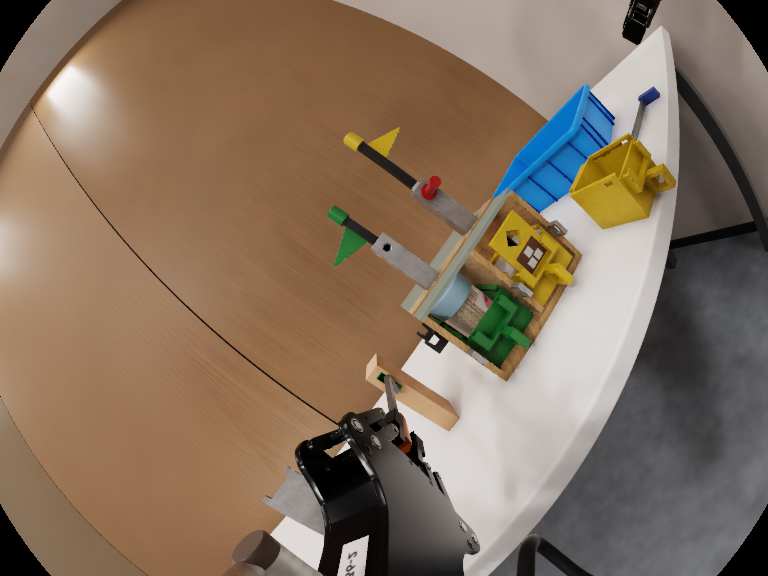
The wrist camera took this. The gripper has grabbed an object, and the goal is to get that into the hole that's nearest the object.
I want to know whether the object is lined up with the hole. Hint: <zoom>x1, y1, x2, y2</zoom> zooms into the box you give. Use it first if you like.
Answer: <zoom>350, 330, 450, 430</zoom>
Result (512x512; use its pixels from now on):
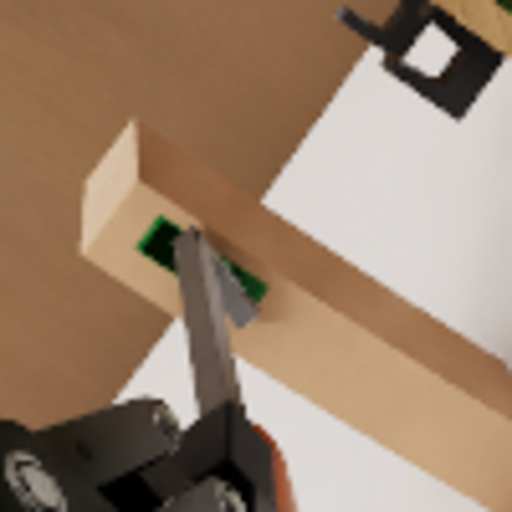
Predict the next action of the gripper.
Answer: Roll the object 18 degrees counterclockwise, as seen from its rear end. Move the object 2 mm left. Then guide it straight in.
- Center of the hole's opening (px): (202, 268)
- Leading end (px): (215, 273)
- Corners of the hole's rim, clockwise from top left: (163, 218), (264, 285), (240, 316), (139, 250)
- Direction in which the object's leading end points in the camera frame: [-0.04, 0.01, 1.00]
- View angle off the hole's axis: 18 degrees
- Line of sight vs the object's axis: 18 degrees
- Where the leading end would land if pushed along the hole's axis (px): (214, 269)
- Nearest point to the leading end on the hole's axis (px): (203, 272)
